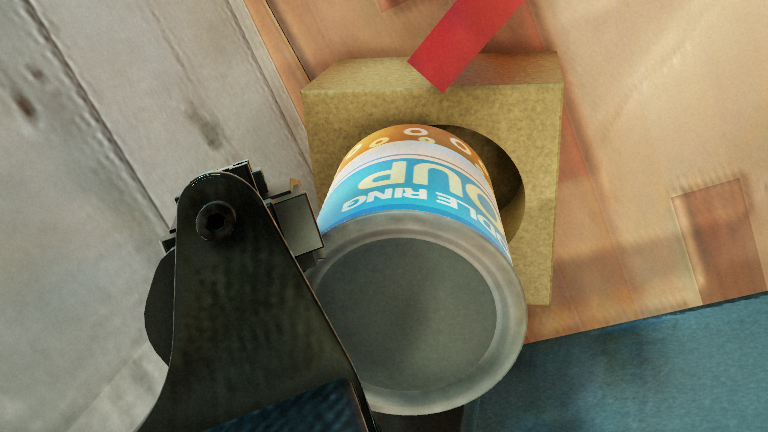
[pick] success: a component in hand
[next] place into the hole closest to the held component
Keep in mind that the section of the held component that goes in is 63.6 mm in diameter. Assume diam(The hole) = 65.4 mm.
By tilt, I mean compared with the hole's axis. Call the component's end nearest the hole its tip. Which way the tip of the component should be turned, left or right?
It should be turned to the right.

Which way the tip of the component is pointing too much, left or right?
It points too much to the left.

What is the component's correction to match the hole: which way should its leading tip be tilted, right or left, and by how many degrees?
Right, 7 degrees

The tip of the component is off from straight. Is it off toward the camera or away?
away

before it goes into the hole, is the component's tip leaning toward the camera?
no

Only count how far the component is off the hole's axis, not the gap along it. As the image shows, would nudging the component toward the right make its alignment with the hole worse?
No

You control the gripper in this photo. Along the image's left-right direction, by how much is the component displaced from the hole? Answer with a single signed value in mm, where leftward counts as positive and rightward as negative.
+11.9 mm
